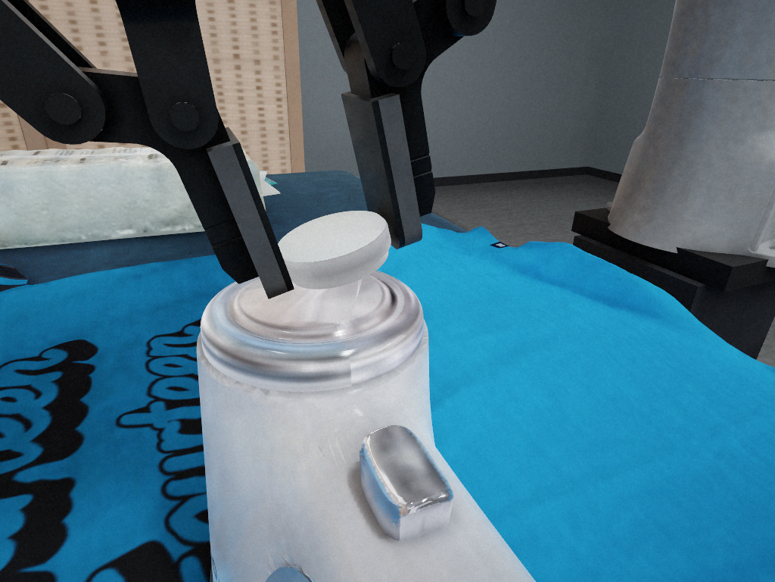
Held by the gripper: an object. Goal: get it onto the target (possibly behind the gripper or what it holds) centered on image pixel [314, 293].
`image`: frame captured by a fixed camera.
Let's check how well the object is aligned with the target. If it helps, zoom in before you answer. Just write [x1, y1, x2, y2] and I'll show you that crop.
[140, 100, 460, 420]
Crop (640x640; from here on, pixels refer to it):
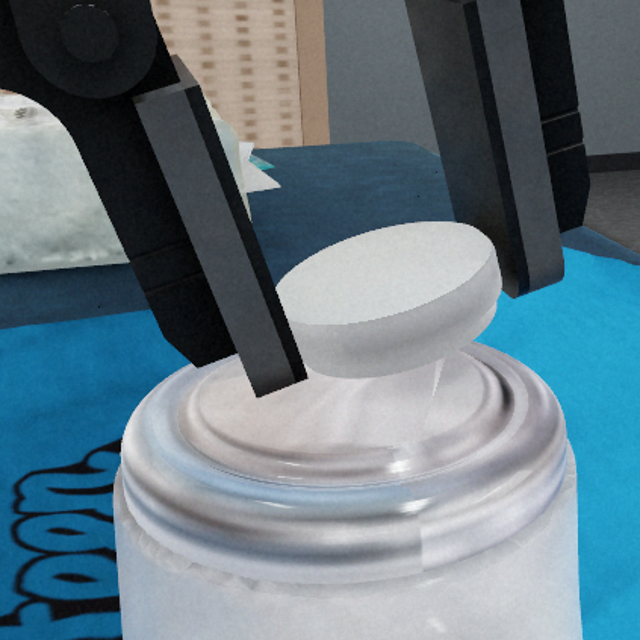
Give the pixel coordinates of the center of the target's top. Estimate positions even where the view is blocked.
[349, 387]
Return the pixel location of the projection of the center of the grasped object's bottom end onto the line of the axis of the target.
[348, 353]
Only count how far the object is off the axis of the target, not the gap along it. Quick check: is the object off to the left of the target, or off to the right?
It's off to the right.
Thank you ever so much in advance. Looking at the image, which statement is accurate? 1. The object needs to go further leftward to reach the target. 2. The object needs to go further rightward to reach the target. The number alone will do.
1
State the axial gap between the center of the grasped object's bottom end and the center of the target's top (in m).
0.0046 m
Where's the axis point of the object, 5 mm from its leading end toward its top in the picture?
[388, 290]
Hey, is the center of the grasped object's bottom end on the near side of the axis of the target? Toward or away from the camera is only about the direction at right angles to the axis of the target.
No
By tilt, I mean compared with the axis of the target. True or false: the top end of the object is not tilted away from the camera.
True
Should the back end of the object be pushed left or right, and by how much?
Right, 14°
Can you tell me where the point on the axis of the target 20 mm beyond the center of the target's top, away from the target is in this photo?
[342, 233]
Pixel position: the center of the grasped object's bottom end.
[398, 323]
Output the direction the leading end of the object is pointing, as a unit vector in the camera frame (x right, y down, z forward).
[0.21, 0.84, 0.50]
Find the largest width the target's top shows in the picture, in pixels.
319 px
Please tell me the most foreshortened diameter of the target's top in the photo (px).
137 px
